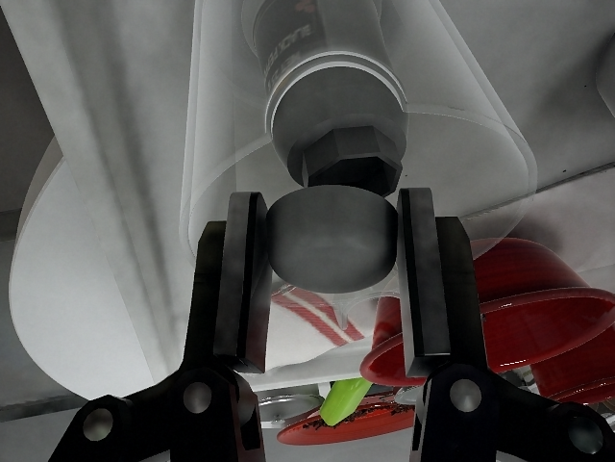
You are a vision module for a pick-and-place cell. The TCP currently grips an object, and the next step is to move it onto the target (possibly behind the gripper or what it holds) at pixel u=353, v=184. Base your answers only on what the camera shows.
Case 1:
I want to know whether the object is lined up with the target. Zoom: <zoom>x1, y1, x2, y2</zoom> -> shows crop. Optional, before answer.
<zoom>190, 50, 470, 330</zoom>
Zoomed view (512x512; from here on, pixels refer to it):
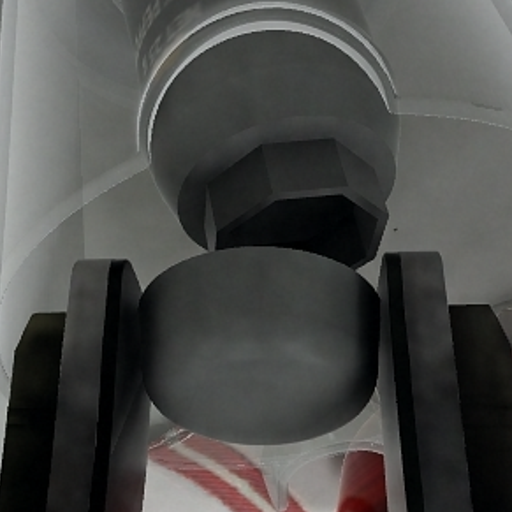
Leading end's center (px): (259, 319)
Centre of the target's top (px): (299, 246)
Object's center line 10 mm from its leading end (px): (258, 389)
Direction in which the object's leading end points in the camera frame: [0.03, -0.85, 0.52]
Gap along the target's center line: 11.5 mm
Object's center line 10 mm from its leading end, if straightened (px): (273, 388)
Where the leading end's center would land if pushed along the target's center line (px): (244, 247)
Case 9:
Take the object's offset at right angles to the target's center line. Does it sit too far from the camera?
No.
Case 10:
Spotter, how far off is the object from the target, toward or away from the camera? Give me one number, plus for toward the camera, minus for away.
+2.6 mm
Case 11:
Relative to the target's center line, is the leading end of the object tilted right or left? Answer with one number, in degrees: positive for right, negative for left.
10.4
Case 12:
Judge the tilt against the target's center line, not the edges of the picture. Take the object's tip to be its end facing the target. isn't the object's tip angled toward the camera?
no
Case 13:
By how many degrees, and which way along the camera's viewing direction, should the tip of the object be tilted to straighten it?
2.4° toward the camera
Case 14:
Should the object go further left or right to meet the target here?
right
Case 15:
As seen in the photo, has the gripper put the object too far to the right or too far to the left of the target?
It has put it too far to the left.
